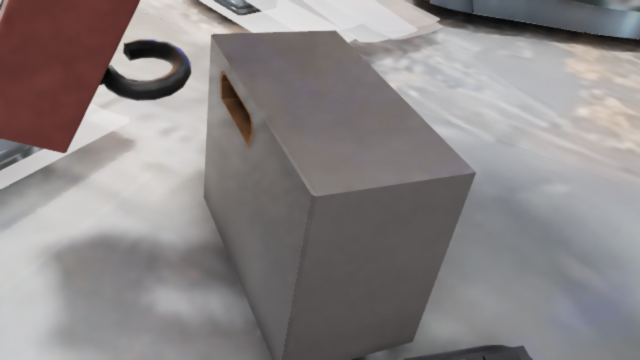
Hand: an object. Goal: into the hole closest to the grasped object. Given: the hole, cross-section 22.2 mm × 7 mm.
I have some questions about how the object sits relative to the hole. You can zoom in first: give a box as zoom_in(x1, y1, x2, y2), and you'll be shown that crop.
zoom_in(60, 0, 290, 230)
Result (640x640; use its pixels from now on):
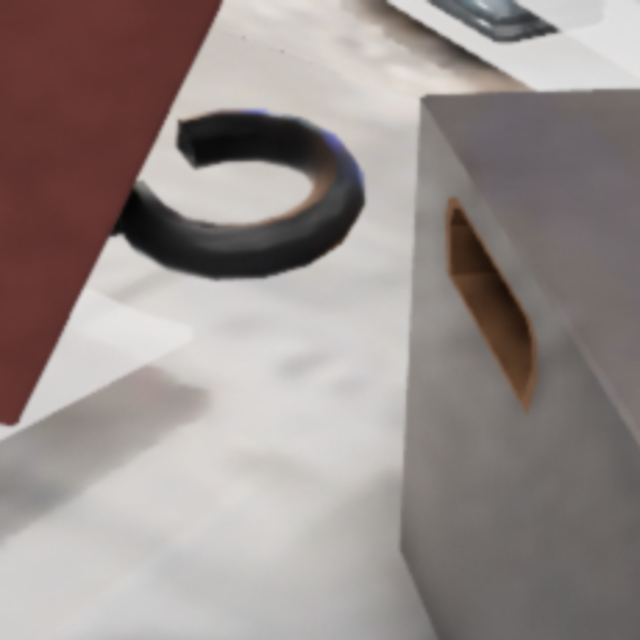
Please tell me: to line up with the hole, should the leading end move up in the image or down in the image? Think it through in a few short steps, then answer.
Leading end at [363, 172], hole at [488, 298]
Gap along the axis ≈ 6.8 mm
Pushed straight in, it lands at [444, 168]
Its miss has a component of 132.0 px up in the image
Scale that way ≈ 12.35 px/mm
Offset = 132.0 / 12.35 = 10.7 mm
Answer: down
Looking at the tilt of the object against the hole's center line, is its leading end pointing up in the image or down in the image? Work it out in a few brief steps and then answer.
Leading end at [363, 172]
10 mm back along its center line: [240, 191]
If it were straight, that would be at [239, 178]
The difference has a component of 12.6 px down in the image
At about 12.71 px/mm, that's 12.6 / 12.71 = 1.0 mm
Its tail end leans asin(1.0 / 10) = 6° that way, so its leading end points up in the image
Answer: up
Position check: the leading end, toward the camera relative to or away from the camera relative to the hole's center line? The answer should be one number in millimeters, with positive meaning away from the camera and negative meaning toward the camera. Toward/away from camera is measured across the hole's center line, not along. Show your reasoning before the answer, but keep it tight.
Leading end at [363, 172], hole at [488, 298]
Gap along the axis ≈ 6.8 mm
Pushed straight in, it lands at [444, 168]
Its miss has a component of 32.3 px away from the camera
Scale that way ≈ 3.4 px/mm
Offset = 32.3 / 3.4 = 9.5 mm
Answer: 9.5
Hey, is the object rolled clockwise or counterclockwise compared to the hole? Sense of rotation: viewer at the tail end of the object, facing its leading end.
clockwise
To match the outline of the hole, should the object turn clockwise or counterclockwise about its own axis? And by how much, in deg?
counterclockwise, 8°
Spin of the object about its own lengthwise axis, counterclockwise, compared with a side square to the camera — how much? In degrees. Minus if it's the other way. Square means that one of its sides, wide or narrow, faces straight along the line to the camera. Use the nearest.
-36
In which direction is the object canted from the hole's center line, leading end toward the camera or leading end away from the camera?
toward
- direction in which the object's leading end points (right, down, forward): [0.92, -0.21, 0.33]
